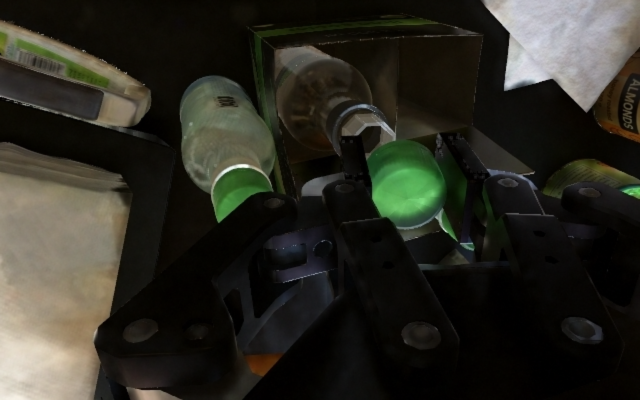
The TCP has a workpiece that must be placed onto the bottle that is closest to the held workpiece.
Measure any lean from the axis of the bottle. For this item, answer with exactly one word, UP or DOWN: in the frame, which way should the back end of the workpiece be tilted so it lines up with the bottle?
UP
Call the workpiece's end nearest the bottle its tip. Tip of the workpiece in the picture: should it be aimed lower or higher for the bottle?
lower
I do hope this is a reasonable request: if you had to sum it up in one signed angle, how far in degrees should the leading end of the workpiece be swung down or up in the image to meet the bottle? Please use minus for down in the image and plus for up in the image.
-7°
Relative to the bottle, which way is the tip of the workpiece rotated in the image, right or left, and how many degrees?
Right, 14 degrees
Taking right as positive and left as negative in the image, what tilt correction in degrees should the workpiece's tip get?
-14°
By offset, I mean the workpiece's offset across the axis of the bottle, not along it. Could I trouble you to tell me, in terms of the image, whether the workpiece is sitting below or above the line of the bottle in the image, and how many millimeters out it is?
Above, 1 mm
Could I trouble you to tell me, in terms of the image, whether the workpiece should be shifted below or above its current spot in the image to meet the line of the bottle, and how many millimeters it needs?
Below, 1 mm
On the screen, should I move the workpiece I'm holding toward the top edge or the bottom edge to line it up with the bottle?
bottom
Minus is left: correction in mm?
3 mm
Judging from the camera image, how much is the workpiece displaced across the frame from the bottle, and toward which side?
3 mm toward the left
